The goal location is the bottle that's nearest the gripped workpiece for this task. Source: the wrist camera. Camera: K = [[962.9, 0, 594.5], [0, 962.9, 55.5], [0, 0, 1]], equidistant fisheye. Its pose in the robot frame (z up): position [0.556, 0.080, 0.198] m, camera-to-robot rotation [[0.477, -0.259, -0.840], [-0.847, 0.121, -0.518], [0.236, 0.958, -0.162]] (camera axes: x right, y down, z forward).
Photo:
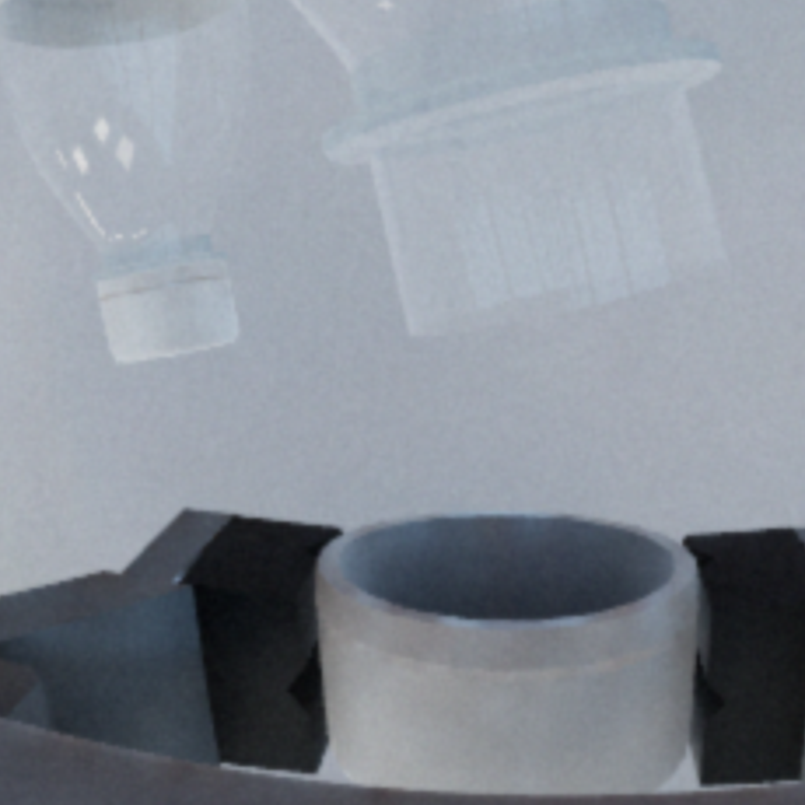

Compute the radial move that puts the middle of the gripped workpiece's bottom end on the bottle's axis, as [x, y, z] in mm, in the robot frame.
[3.9, -9.4, 0.0]
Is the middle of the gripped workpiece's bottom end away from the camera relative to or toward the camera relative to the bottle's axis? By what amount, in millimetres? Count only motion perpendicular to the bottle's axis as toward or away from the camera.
0.0 mm
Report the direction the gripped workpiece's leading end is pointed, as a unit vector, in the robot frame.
[0.09, -0.23, -0.97]
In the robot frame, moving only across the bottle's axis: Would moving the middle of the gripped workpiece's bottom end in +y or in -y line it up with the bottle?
-y
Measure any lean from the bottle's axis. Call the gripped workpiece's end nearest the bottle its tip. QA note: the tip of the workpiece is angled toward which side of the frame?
Right
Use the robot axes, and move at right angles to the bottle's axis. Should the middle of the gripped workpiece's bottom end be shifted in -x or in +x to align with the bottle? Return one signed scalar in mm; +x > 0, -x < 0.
3.9
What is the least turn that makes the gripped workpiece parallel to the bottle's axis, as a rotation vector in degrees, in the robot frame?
[13, 5, 0]
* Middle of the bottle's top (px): (526, 122)
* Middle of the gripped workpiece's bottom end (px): (507, 559)
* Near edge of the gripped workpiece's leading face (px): (512, 631)
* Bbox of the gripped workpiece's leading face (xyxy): [315, 510, 698, 631]
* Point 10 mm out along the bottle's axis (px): (555, 243)
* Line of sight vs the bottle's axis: 84°
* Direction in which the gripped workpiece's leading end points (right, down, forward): [0.01, -0.98, 0.20]
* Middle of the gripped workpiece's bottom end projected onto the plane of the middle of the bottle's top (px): (404, 150)
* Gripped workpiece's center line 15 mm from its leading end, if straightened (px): (552, 711)
